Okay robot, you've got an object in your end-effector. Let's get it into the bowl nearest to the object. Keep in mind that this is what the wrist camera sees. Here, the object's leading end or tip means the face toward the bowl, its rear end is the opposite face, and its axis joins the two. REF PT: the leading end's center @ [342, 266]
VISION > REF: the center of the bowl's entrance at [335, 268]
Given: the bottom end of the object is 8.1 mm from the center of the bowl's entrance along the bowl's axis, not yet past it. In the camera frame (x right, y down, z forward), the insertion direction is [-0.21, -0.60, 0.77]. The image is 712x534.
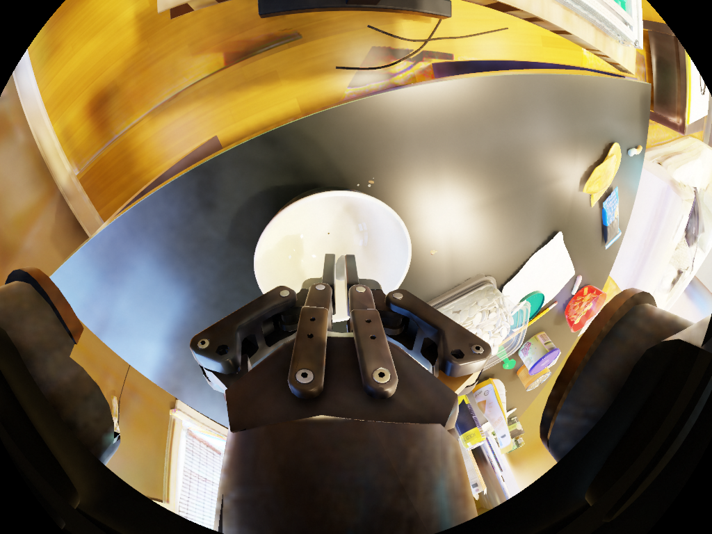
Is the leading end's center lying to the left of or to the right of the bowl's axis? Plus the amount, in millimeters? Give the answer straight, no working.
right, 5 mm

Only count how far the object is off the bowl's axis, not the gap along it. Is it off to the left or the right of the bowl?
right

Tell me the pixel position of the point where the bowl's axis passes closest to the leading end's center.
[337, 275]

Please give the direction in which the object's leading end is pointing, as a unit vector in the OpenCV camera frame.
[-0.13, -0.54, 0.83]

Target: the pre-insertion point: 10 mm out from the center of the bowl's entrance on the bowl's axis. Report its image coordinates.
[337, 277]

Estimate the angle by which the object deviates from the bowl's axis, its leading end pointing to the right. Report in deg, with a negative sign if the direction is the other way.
+3.8

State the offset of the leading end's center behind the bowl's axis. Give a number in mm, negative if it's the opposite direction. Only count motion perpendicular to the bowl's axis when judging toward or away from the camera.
-6

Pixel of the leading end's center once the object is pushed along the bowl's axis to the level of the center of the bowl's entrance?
[340, 259]

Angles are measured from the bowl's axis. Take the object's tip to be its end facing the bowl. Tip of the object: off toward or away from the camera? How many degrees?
Away, 5.2°

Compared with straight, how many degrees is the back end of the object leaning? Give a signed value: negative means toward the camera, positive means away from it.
-5.2°

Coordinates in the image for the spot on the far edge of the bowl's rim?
[349, 317]
